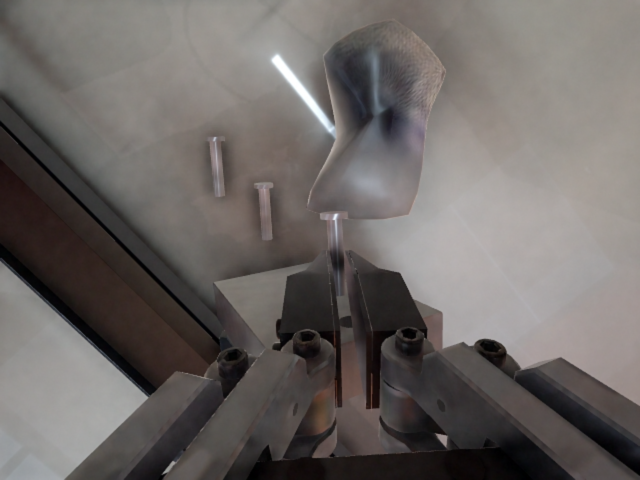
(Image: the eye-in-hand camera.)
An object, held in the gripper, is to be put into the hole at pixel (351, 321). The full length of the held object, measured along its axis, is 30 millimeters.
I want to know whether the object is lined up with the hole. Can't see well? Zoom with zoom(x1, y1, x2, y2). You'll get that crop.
zoom(240, 200, 420, 380)
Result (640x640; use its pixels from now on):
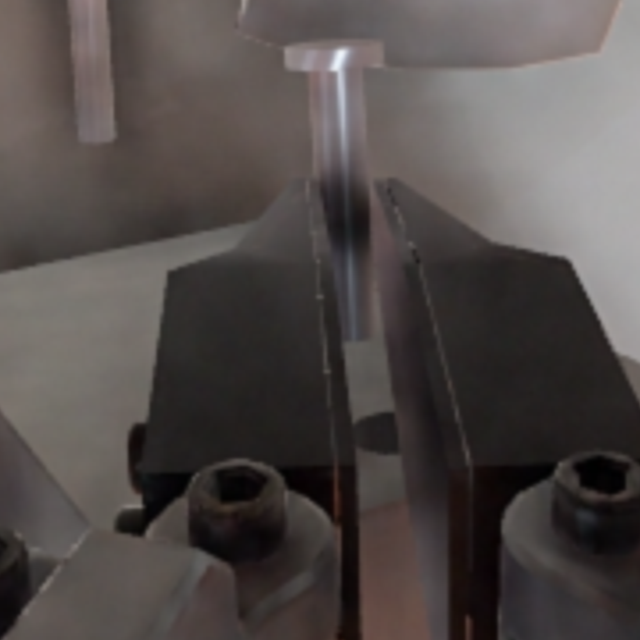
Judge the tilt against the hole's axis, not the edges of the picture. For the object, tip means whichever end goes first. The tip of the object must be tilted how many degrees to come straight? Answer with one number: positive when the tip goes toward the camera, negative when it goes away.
-3°
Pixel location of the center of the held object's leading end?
(351, 333)
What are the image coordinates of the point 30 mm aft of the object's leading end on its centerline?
(333, 44)
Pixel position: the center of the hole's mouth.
(396, 432)
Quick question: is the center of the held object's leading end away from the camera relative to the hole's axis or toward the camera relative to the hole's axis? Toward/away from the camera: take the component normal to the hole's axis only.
Away
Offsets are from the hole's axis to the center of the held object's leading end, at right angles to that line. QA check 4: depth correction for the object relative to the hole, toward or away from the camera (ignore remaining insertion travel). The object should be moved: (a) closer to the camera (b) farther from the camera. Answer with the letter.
a
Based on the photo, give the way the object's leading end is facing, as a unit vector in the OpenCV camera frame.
[0.07, 0.98, 0.16]
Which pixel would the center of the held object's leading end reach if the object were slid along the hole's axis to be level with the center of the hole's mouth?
(355, 394)
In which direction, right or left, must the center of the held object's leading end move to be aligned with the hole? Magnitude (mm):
Right, 3.9 mm
